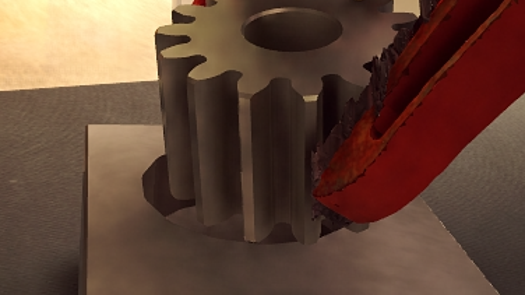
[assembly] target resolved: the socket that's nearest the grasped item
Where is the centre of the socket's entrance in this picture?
(254, 185)
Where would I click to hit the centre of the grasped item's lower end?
(292, 162)
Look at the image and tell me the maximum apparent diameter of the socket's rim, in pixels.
221
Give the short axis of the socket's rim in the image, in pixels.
102
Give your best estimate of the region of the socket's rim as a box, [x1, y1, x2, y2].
[142, 140, 362, 244]
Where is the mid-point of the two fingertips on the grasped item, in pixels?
(261, 144)
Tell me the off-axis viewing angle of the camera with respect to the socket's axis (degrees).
63
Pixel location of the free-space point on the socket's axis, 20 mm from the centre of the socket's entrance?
(264, 89)
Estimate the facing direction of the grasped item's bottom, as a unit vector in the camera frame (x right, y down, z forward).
[-0.02, 0.89, 0.45]
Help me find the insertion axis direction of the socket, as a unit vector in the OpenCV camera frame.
[-0.13, 0.95, 0.27]
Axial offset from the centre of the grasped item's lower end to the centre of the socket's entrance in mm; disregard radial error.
14 mm
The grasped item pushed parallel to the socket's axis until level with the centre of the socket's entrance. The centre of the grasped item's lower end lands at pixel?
(283, 234)
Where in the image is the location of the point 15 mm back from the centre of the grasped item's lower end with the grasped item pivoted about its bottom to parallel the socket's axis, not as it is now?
(303, 79)
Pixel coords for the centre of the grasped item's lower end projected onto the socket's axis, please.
(261, 120)
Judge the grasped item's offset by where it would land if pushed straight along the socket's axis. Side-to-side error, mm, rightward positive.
6 mm
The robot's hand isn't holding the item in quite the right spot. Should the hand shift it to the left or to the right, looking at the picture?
It should shift it to the left.
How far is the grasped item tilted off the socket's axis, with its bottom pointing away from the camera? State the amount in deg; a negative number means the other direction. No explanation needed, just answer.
11
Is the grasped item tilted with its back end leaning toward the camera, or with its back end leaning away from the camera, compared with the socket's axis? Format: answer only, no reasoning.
Toward
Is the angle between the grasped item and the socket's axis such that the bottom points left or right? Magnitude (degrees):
6° right
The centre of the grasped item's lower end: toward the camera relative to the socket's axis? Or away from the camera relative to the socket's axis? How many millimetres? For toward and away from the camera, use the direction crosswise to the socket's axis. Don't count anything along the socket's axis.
17 mm toward
